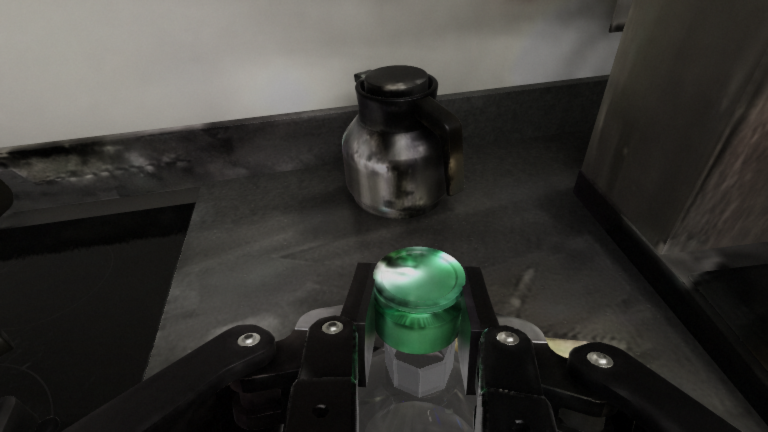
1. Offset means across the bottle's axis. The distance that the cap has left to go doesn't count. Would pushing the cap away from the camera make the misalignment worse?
Yes
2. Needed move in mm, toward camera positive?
2 mm
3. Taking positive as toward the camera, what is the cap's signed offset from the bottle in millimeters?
-2 mm
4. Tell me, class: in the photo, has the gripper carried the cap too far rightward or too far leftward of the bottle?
It has carried it too far leftward.
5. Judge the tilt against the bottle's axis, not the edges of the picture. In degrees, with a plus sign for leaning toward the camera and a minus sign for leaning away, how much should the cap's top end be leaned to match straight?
+6.2°
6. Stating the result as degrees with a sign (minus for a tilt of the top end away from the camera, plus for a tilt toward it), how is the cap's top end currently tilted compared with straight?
-6.2°
